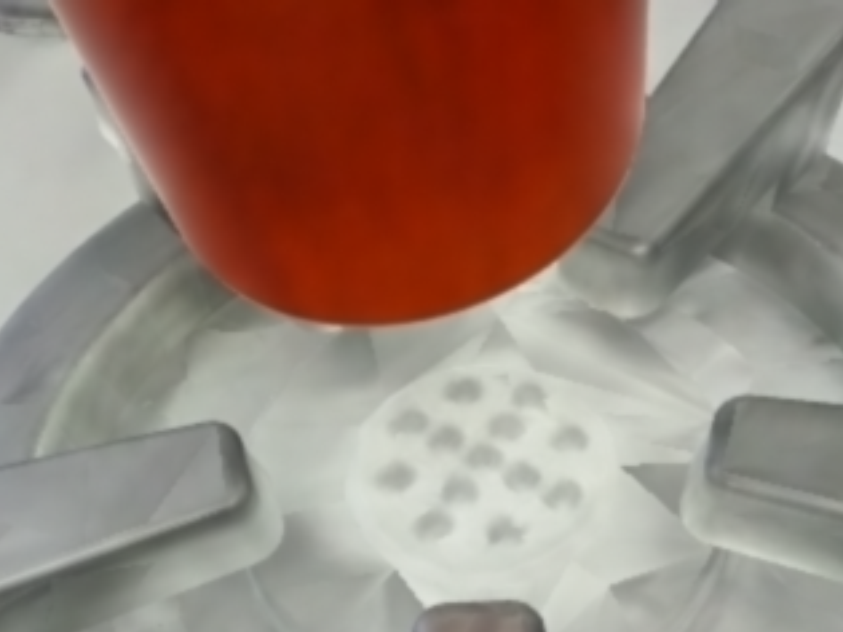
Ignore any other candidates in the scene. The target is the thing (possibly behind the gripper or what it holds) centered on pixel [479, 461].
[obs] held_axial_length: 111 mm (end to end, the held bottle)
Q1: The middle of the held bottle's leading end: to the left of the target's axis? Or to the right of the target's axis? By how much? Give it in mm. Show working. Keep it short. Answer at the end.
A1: Leading end at (401, 137), target at (479, 461)
Gap along the axis ≈ 35.7 mm
Pushed straight on, it lands at (444, 434)
Its miss has a component of 31.1 px left
Scale that way ≈ 8.99 px/mm
Offset = 31.1 / 8.99 = 3.5 mm
=> 3.5 mm left
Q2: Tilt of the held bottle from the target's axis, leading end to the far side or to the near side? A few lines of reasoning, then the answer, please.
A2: If it were straight, the held bottle would be seen about 54° from end-on
It's seen about 50° from end-on
Its back end leans 54 - 50 = 4° to the near side, so its leading end points to the far side
=> far side
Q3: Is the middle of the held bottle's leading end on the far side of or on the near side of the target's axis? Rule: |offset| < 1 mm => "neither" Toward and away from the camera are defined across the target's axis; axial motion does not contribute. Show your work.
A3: Leading end at (401, 137), target at (479, 461)
Gap along the axis ≈ 35.7 mm
Pushed straight on, it lands at (444, 434)
Its miss has a component of 30.9 px to the far side
Scale that way ≈ 7.38 px/mm
Offset = 30.9 / 7.38 = 4.2 mm
=> far side
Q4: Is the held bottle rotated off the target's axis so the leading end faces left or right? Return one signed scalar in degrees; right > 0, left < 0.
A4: 4
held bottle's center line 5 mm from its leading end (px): (386, 76)
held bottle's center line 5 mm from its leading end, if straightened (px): (391, 71)
